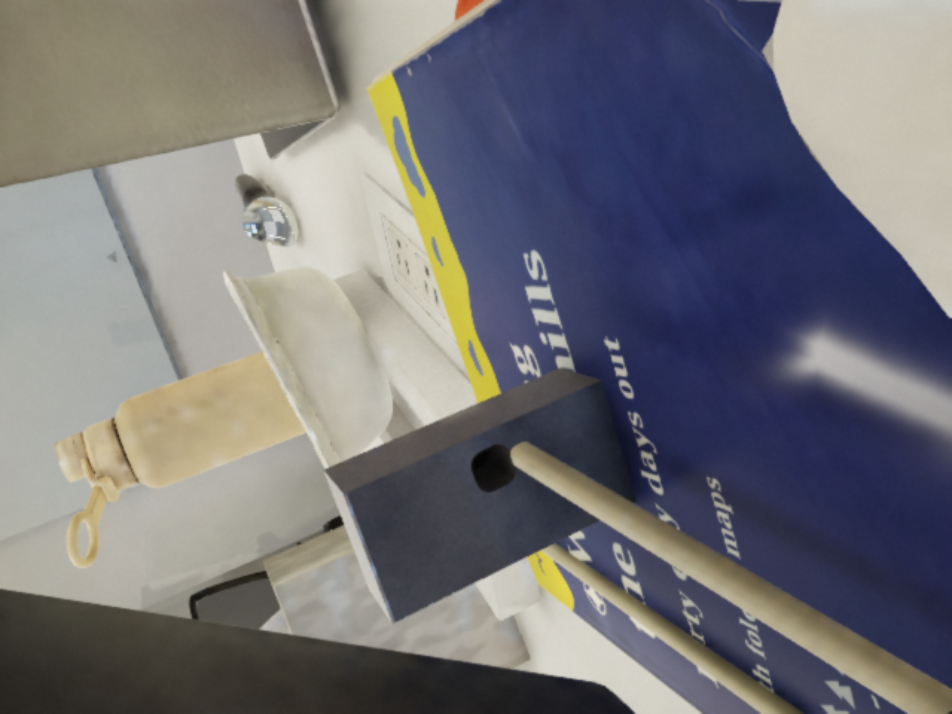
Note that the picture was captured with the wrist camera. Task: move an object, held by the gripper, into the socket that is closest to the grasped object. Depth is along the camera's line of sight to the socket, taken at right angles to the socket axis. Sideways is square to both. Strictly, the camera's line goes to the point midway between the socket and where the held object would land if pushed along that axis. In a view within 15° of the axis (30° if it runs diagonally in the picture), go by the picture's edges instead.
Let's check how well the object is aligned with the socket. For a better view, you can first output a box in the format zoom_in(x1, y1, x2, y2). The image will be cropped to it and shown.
zoom_in(430, 340, 600, 510)
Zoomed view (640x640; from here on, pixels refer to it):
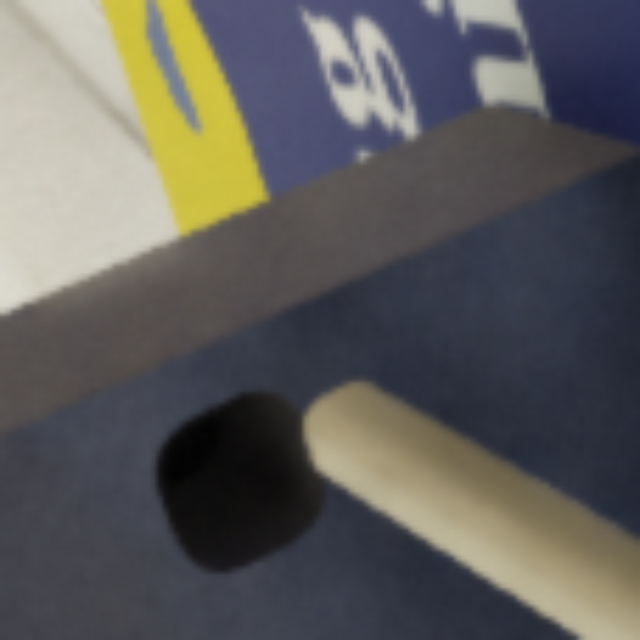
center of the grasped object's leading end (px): (345, 427)
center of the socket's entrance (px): (241, 481)
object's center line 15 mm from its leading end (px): (478, 508)
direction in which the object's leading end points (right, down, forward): [-0.43, -0.19, 0.88]
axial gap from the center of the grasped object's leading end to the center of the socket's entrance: 8 mm
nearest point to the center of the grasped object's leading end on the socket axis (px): (295, 515)
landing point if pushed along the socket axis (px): (289, 396)
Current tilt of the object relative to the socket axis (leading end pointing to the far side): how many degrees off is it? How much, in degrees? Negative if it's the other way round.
-6
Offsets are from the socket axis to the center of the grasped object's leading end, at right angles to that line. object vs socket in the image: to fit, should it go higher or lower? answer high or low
low
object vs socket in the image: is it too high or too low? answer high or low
high
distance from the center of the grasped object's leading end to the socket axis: 6 mm
